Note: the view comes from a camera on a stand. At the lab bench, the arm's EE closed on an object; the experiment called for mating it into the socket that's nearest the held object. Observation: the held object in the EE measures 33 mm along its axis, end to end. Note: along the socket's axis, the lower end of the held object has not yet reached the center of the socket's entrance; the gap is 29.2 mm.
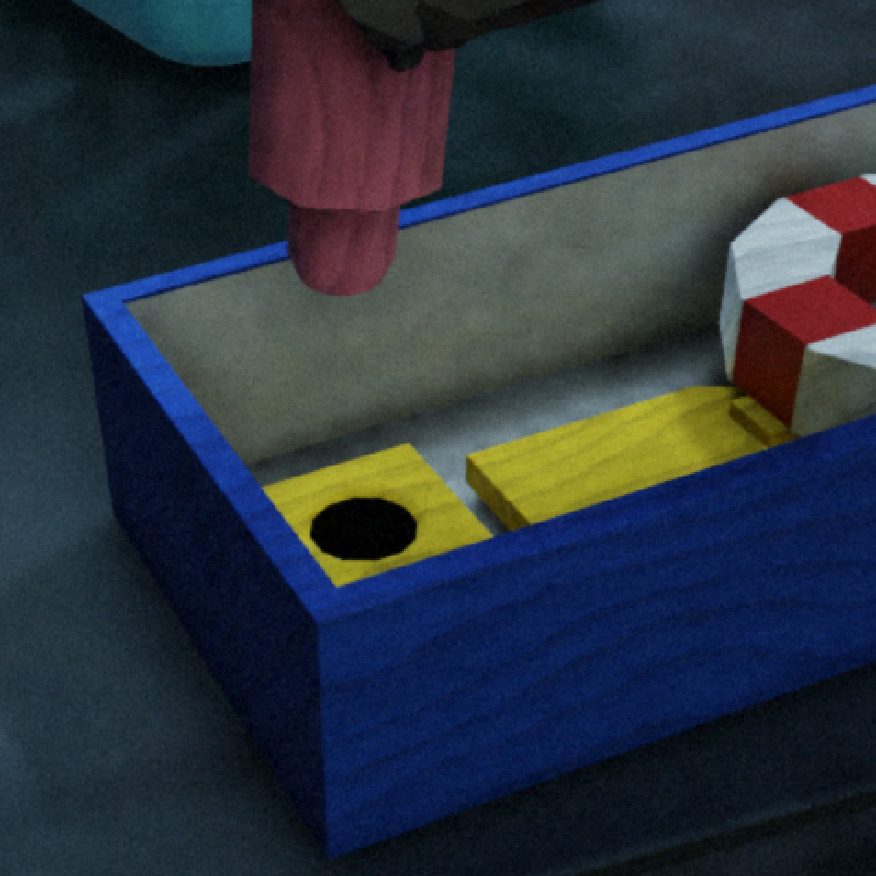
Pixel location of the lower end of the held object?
[340, 276]
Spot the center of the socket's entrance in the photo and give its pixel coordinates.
[363, 521]
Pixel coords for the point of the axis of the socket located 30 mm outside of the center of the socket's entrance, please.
[358, 266]
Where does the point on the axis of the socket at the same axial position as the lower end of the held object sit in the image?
[358, 274]
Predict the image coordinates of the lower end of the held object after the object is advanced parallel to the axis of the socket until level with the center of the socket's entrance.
[347, 523]
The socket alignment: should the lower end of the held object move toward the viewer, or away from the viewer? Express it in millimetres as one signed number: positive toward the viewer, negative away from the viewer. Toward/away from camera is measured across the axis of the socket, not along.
0
